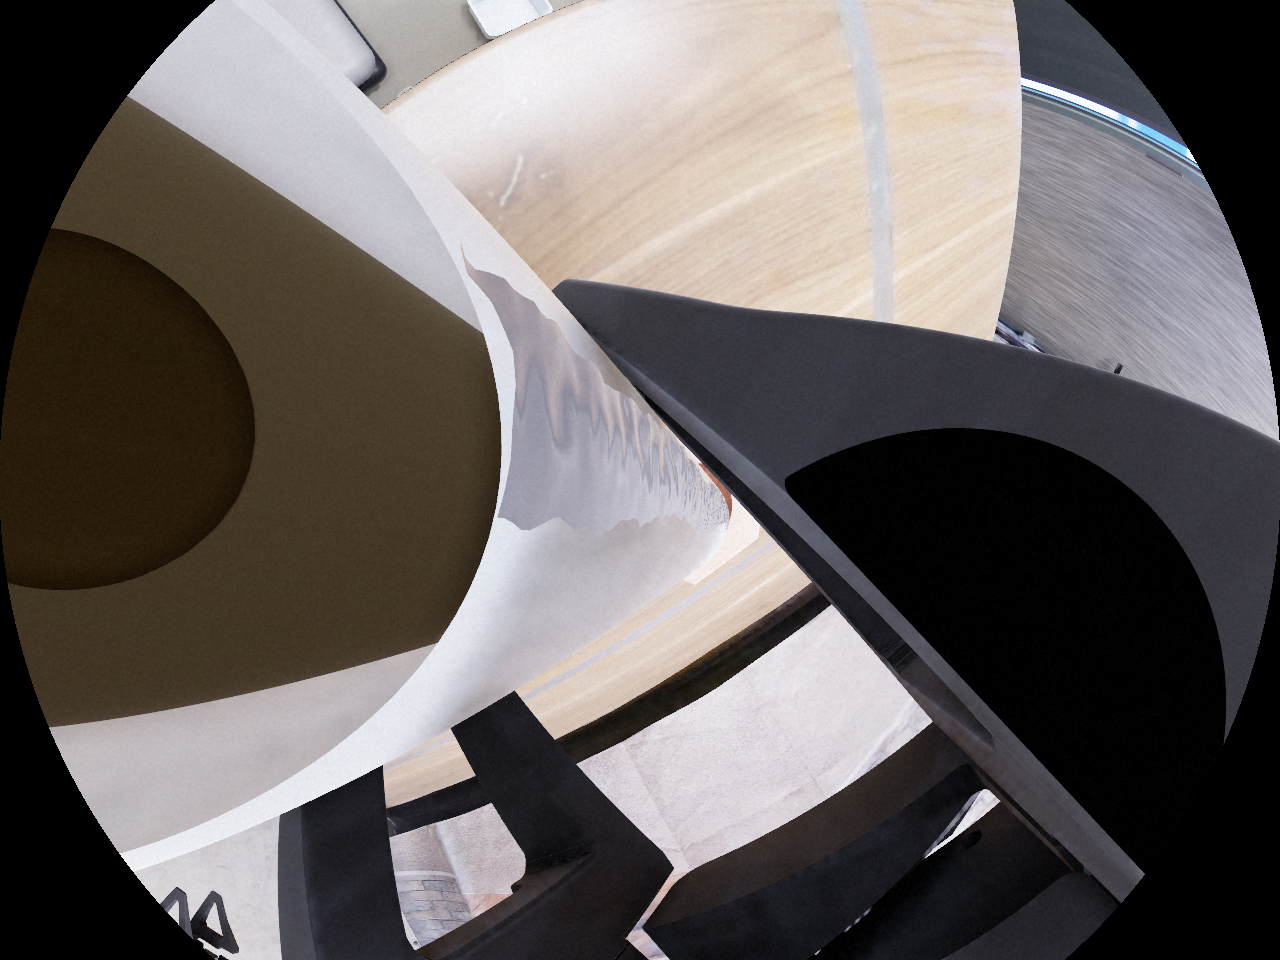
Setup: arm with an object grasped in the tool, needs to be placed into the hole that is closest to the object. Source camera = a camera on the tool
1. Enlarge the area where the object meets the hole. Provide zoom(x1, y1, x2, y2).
zoom(400, 330, 810, 740)
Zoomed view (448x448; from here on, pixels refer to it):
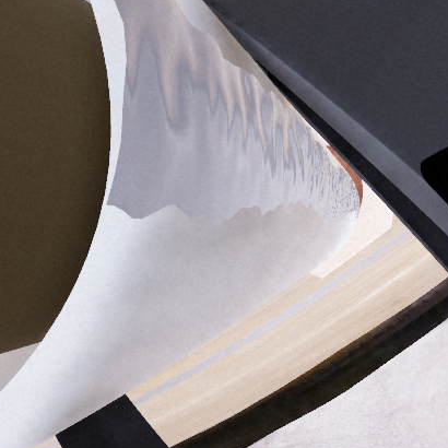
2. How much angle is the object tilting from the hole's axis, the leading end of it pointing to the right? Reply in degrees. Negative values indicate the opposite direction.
-2
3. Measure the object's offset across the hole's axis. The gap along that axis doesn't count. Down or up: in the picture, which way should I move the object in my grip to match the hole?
up
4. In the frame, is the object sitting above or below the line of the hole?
Below
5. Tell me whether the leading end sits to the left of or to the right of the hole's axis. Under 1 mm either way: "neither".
Right
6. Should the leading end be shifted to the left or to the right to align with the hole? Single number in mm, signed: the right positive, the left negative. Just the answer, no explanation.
-2
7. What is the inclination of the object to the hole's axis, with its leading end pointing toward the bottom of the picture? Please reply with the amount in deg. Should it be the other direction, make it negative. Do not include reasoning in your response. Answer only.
6
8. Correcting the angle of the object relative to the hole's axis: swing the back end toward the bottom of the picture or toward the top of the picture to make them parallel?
Down
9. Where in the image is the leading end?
[302, 207]
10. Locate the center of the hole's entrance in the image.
[310, 193]
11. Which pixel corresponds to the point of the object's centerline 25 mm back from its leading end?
[290, 206]
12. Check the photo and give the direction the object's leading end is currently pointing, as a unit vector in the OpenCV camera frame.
[0.25, 0.11, 0.96]
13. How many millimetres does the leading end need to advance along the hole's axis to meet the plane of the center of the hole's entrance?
Hard to tell when looking along the axis: about 22 to 45 mm. A look from the side would settle it.
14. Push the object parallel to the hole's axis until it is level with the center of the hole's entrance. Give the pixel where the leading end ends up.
[314, 202]
